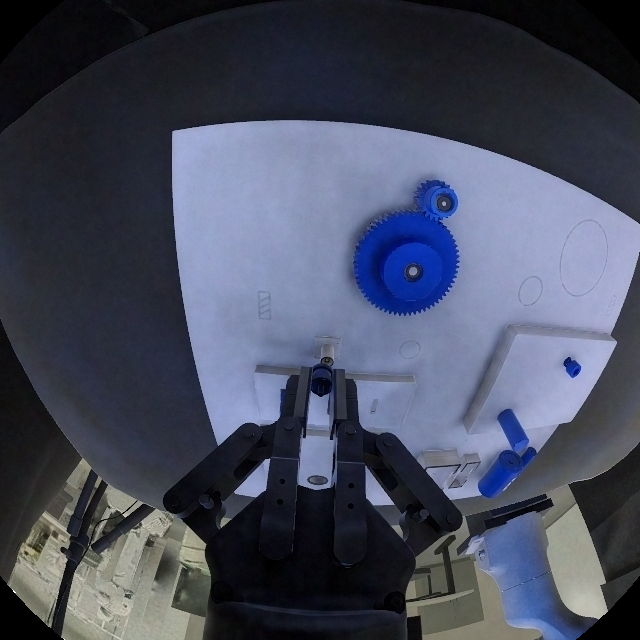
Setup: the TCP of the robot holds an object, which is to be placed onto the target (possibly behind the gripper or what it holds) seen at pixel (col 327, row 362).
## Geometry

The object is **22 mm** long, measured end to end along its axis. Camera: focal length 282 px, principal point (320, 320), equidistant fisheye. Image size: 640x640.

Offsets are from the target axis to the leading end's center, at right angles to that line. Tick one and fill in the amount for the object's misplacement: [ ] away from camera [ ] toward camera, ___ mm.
Away from camera, 7 mm
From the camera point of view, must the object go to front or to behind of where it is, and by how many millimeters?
To front, 7 mm
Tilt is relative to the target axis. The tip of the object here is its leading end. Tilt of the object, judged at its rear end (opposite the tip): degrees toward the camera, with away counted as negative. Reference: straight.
5°
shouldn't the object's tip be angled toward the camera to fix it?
yes
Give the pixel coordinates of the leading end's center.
(322, 372)
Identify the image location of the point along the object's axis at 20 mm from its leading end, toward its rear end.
(320, 392)
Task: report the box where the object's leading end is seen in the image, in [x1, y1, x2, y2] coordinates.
[310, 362, 333, 381]
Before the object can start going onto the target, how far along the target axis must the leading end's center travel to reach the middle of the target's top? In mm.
2 mm
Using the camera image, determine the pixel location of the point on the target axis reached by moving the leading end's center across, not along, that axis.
(326, 364)
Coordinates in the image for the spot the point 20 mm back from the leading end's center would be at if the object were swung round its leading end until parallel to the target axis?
(320, 394)
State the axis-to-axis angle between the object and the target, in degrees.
5°
